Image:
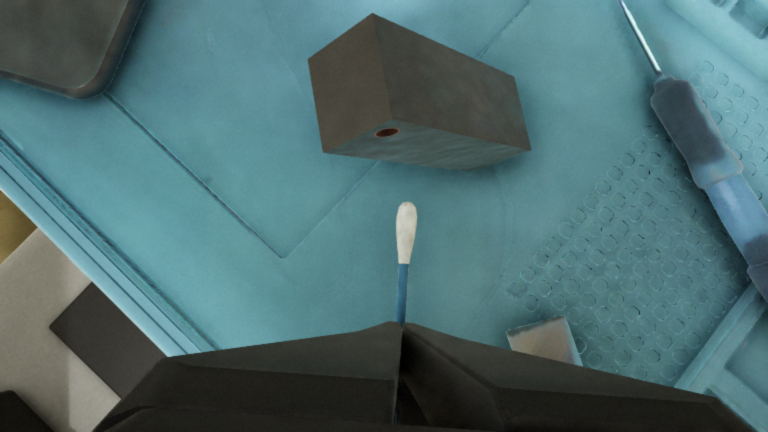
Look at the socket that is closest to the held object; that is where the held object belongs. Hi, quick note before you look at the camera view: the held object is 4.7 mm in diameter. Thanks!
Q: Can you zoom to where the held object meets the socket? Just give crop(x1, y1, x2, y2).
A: crop(280, 70, 560, 350)
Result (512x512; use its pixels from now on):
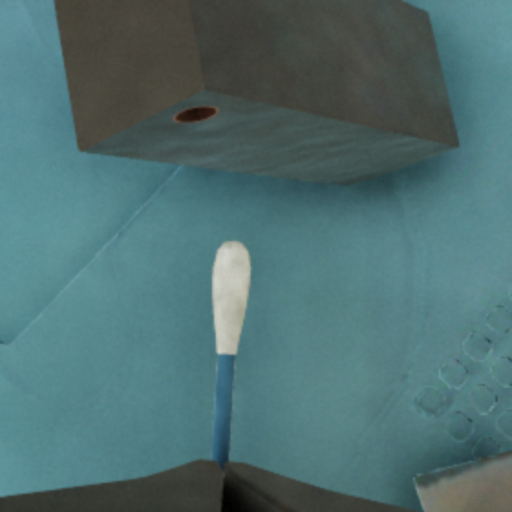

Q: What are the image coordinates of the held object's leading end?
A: (233, 240)

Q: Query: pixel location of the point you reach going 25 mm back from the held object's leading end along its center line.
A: (220, 440)

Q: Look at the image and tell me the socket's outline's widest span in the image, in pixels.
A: 41 px

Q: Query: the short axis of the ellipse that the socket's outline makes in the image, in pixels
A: 13 px

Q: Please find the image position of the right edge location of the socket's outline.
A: (216, 110)

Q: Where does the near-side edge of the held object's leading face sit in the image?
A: (233, 237)

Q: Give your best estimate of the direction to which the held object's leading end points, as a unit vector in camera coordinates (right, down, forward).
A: [0.07, -0.98, 0.17]

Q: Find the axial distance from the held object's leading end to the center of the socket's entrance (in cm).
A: 1.8 cm

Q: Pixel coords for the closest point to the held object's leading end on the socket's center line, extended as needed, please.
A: (220, 246)

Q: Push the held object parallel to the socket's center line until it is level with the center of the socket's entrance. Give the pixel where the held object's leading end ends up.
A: (208, 107)

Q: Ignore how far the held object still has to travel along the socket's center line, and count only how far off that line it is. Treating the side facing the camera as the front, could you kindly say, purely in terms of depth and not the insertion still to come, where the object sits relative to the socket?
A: In front of it

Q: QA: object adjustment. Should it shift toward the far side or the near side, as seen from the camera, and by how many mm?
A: Far side, 2 mm

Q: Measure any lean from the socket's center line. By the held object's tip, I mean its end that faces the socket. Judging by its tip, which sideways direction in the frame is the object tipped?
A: Right

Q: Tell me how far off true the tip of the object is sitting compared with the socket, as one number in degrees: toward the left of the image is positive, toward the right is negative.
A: -14°

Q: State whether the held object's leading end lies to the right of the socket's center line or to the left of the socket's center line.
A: Right

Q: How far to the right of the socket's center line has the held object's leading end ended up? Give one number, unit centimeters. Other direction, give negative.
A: 0.2
